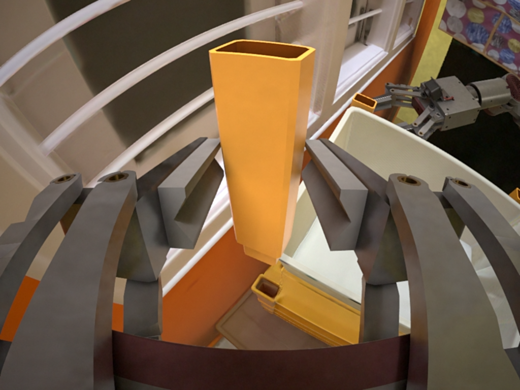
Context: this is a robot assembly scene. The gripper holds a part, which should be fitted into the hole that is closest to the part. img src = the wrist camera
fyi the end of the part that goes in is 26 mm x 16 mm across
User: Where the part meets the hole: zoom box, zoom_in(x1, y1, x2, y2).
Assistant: zoom_in(140, 140, 360, 360)
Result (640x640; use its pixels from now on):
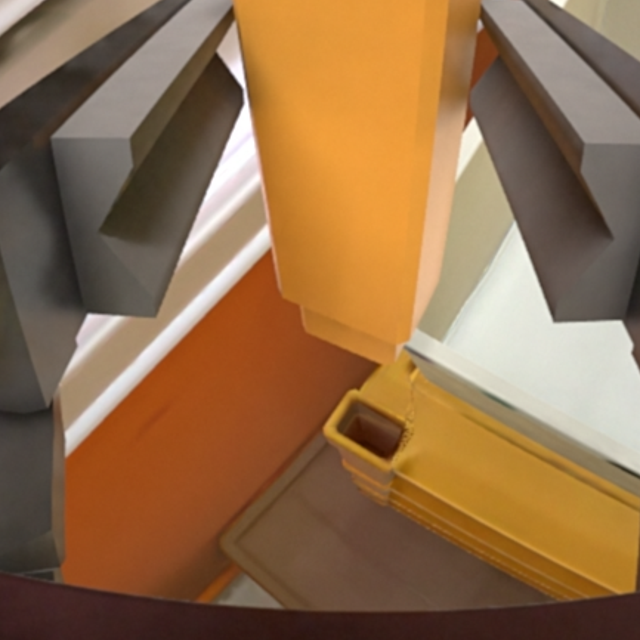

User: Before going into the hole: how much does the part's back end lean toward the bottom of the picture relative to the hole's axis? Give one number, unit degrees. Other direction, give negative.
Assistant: -12

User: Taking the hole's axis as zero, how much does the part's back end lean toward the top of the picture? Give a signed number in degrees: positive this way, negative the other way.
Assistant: +12

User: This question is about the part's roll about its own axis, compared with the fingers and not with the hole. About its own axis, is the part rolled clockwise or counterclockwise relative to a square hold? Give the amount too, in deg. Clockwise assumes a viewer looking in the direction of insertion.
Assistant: clockwise, 25°

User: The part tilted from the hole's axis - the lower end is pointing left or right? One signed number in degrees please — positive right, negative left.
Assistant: -2

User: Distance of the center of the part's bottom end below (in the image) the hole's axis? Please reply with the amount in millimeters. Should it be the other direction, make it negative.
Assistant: -7

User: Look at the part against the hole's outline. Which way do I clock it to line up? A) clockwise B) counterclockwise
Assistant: A

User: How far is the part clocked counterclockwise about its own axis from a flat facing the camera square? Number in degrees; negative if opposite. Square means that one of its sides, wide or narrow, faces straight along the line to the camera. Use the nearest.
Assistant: -25

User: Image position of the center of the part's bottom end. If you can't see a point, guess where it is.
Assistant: x=358, y=324

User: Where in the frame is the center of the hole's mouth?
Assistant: x=368, y=430

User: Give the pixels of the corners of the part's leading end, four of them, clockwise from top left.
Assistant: x=328, y=282, x=417, y=318, x=392, y=368, x=300, y=329

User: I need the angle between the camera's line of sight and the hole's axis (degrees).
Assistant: 8°

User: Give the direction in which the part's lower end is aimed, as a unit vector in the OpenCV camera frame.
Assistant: [0.01, 0.67, 0.75]

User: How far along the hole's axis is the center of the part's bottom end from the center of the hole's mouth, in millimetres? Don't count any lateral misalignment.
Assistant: Unclear from nearly end-on: roughly 142 to 176 mm. A look from the side would settle it.

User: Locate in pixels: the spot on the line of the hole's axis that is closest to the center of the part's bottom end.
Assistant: x=359, y=351

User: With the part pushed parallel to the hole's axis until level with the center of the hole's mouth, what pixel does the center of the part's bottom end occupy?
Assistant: x=368, y=414

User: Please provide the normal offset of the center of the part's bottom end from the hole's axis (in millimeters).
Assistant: 7 mm
